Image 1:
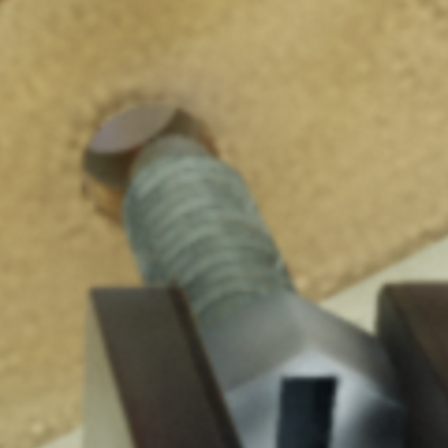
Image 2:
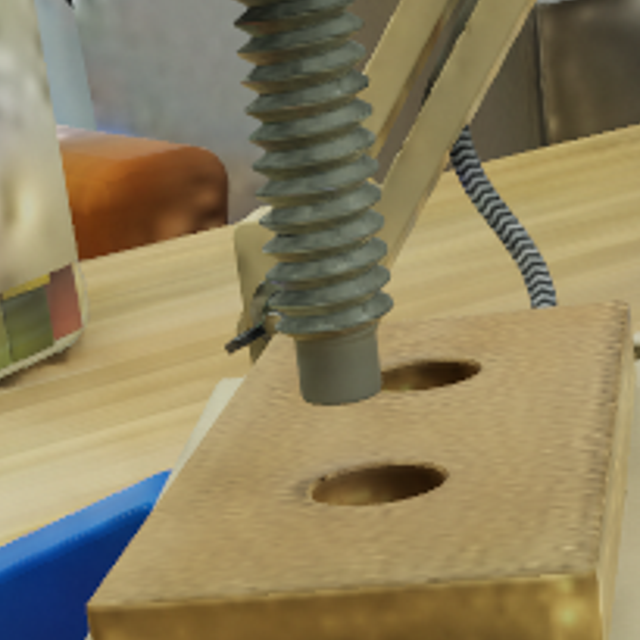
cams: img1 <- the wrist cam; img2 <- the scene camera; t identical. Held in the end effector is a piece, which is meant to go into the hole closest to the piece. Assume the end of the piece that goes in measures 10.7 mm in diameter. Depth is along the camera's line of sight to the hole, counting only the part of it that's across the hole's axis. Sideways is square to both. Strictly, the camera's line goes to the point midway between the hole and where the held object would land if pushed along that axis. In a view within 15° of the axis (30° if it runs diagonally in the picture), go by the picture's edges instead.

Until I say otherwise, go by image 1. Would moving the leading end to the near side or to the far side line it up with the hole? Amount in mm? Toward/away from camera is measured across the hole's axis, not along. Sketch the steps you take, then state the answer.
Image 1: leading end at (170, 171), hole at (150, 168)
Image 2: leading end at (342, 396), hole at (377, 482)
Let g be the gap along the axis, d the offset away from image 1's camera, and s the offset to the right in image 1
s ≈ 1.5 mm
In image 1 it looks 0.9 mm out along the axis: 0.43 g + 0.9 d - 0.01 s = 0.9
In image 2 it looks 8.1 mm out along the axis: 0.96 g - 0.08 d + 0.28 s = 8.1
Solving: g = 7.8 mm, d = -2.7 mm
Final answer: far side, 2.7 mm
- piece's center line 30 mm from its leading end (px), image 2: (302, 57)
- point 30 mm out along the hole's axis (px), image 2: (334, 150)
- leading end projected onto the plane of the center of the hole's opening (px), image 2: (353, 478)
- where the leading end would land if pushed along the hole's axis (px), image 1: (155, 136)
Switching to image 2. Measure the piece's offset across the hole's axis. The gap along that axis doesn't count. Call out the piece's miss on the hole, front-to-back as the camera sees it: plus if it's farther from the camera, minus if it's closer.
+2.2 mm
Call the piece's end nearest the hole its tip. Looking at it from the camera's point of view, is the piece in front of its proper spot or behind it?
behind
